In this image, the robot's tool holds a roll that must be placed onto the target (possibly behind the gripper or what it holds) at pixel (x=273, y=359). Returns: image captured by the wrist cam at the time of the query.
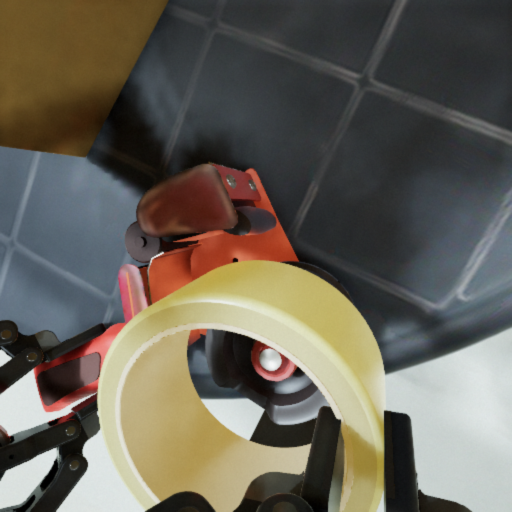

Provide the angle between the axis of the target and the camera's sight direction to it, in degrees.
26
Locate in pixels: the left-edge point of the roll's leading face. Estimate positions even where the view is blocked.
(167, 355)
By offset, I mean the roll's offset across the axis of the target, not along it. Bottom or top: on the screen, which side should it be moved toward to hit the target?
bottom
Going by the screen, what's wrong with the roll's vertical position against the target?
It's high
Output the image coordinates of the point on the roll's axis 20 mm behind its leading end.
(251, 393)
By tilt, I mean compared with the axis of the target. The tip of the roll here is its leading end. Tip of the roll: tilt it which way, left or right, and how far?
2° to the left
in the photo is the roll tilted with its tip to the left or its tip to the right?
right
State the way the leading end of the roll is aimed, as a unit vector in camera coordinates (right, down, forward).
[0.30, -0.20, 0.93]
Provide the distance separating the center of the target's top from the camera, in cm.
19.1 cm
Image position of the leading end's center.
(266, 369)
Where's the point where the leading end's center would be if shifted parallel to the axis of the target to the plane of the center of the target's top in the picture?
(275, 353)
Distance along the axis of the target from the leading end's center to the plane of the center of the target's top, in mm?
18.6 mm
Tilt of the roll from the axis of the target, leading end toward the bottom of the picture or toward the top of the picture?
Up
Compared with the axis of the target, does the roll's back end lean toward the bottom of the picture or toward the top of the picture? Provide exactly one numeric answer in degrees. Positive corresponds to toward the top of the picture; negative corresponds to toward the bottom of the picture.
-5
